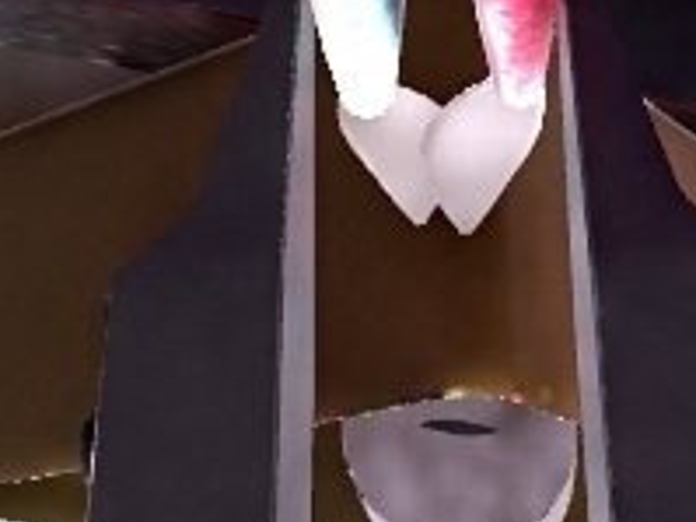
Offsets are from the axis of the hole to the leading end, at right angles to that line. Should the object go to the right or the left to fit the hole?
It should go to the left.
